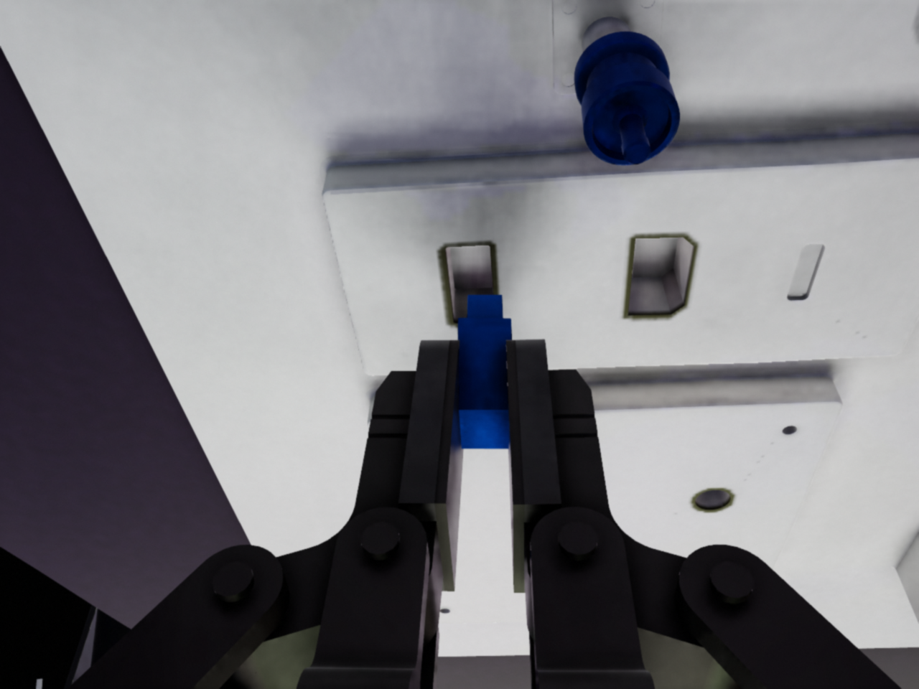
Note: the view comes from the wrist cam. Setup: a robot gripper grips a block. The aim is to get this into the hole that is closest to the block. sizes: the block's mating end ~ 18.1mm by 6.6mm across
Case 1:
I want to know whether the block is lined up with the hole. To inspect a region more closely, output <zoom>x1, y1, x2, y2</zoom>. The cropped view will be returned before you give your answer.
<zoom>290, 170, 640, 520</zoom>
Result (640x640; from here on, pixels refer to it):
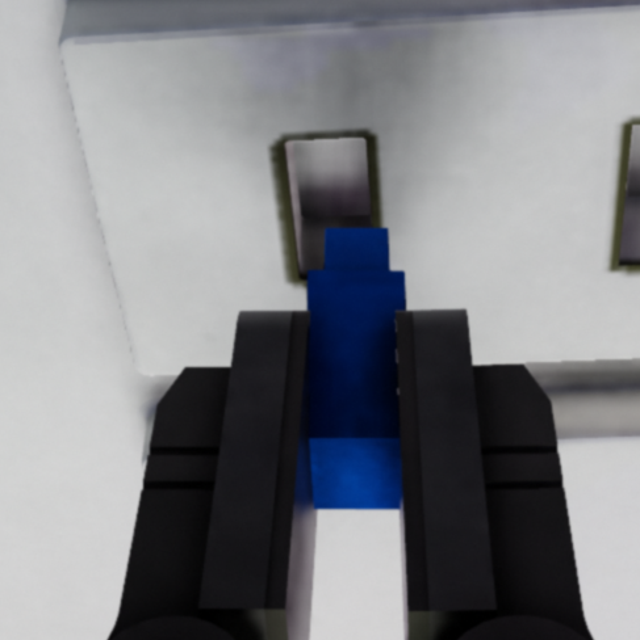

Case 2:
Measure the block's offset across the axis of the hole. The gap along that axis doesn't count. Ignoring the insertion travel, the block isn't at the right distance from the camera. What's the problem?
It's too far from the camera.

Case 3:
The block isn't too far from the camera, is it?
Yes, it is.

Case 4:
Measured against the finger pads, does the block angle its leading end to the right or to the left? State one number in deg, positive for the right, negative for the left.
-1

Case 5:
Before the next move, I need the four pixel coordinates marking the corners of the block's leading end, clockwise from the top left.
(324, 227), (388, 225), (392, 356), (333, 358)

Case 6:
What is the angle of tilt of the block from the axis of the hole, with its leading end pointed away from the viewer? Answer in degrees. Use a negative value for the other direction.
6

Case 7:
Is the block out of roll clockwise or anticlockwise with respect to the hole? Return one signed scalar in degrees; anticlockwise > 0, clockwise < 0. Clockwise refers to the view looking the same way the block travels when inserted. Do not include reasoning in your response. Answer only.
-1

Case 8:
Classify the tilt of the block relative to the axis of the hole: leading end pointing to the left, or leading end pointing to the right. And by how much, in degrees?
right, 1 deg

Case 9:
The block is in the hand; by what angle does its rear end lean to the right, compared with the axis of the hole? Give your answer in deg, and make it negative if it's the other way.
-1

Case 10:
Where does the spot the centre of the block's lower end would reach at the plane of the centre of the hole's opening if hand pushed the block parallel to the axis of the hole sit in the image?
(358, 232)

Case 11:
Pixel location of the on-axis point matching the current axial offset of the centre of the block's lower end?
(331, 275)

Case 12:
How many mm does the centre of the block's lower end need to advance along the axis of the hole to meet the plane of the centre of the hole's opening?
9.7 mm

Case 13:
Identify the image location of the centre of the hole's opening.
(331, 212)

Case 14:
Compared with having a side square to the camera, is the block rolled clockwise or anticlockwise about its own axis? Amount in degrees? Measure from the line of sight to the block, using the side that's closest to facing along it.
anticlockwise, 2 deg

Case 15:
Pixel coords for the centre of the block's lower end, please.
(360, 294)

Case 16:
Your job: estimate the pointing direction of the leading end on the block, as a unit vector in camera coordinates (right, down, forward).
[0.02, -0.65, 0.76]

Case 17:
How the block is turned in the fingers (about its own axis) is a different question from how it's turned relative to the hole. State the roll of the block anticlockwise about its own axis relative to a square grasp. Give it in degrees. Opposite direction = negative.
1
